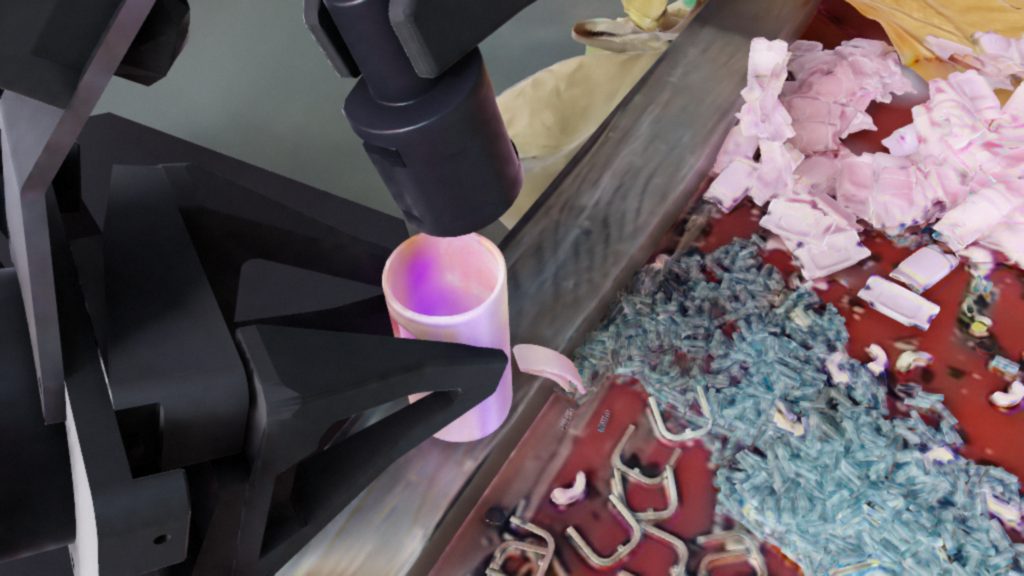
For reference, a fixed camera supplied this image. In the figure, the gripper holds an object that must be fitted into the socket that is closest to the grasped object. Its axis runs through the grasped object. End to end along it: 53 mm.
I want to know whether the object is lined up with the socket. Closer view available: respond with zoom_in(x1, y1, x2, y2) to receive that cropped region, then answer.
zoom_in(190, 30, 730, 570)
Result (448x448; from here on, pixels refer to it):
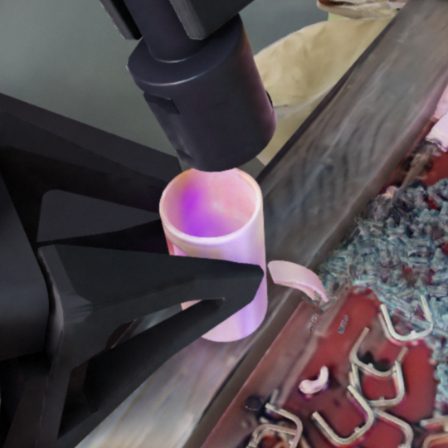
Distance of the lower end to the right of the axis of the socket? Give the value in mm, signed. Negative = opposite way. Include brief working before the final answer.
Lower end at (226, 131), socket at (210, 200)
Gap along the axis ≈ 32.6 mm
Pushed straight in, it lands at (234, 213)
Its miss has a component of 21.8 px to the right
Scale that way ≈ 3.38 px/mm
Offset = 21.8 / 3.38 = 6.4 mm
=> 6.4
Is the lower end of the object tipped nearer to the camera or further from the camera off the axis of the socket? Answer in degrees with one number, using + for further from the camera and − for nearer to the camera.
3
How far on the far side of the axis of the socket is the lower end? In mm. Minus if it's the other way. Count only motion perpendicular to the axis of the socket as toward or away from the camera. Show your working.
Lower end at (226, 131), socket at (210, 200)
Gap along the axis ≈ 32.6 mm
Pushed straight in, it lands at (234, 213)
Its miss has a component of 15.6 px nearer to the camera
Scale that way ≈ 2.55 px/mm
Offset = 15.6 / 2.55 = 6.1 mm
=> -6.1
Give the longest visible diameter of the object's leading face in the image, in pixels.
106 px
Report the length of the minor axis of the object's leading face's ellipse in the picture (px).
75 px
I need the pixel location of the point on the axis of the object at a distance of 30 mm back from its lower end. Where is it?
(183, 42)
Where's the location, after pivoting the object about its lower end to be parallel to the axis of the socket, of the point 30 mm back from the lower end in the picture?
(215, 31)
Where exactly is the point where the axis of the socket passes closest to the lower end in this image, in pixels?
(199, 118)
